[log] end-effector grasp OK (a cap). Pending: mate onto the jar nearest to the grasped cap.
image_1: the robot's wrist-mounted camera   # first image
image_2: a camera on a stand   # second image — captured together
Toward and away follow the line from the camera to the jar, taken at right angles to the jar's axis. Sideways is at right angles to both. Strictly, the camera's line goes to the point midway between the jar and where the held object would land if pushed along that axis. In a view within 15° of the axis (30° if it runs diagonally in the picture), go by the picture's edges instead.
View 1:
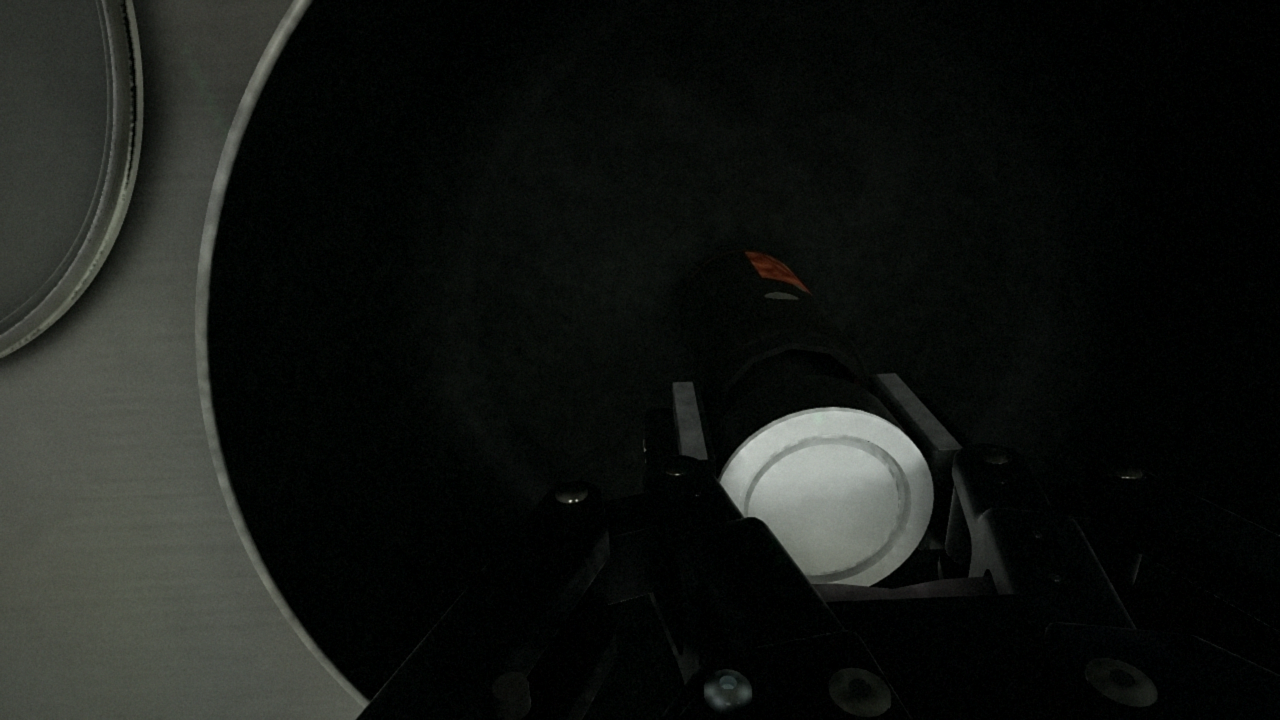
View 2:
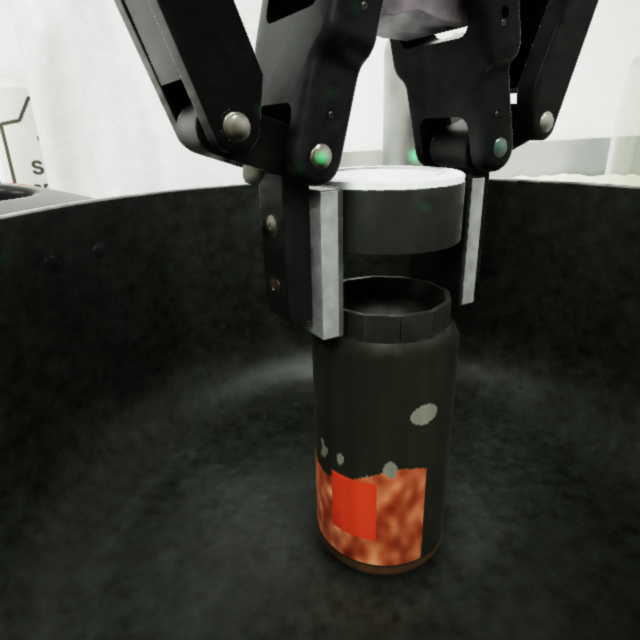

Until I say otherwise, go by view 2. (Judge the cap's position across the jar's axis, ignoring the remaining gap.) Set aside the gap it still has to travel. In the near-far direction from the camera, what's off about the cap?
It's too far from the camera.
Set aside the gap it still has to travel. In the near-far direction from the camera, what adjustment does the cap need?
Move it nearer the camera.
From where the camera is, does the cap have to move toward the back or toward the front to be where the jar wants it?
front
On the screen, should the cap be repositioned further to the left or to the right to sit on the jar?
It should be repositioned further to the right.
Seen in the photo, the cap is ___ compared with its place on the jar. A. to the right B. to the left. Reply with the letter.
B
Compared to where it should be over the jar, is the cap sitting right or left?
left
